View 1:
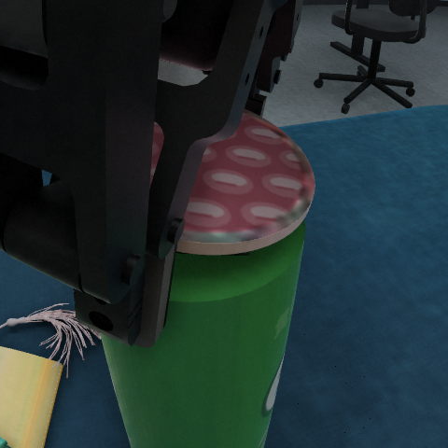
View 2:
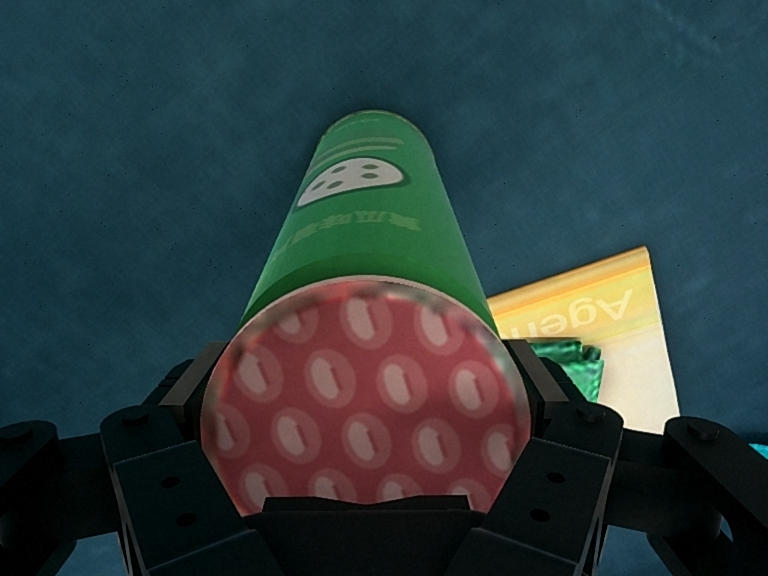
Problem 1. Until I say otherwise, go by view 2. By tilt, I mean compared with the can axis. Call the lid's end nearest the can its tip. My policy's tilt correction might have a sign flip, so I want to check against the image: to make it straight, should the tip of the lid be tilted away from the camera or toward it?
The tip should be tilted toward the camera.
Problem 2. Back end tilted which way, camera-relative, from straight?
Toward the camera.
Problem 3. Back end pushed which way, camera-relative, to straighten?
Away from the camera.
